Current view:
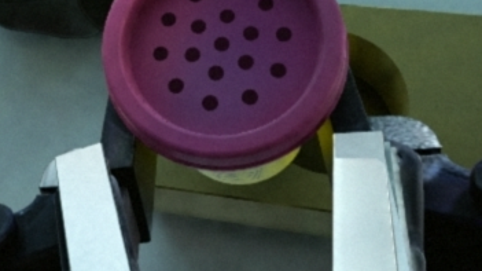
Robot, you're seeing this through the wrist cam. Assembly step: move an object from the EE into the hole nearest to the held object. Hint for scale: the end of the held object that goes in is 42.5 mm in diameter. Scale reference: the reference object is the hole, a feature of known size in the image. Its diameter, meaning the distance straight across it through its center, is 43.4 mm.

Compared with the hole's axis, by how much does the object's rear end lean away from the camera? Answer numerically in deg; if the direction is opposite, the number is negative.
+1

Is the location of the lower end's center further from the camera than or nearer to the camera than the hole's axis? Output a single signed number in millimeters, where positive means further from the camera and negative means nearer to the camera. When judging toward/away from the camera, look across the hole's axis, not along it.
-9

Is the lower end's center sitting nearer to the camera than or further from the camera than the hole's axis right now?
Nearer
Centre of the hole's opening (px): x=330, y=99
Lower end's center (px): x=239, y=117
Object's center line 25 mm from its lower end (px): x=231, y=86
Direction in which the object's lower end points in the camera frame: [0.17, 0.43, 0.89]
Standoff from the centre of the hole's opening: 13 mm
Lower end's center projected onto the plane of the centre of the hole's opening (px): x=242, y=129
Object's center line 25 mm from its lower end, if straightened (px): x=231, y=88
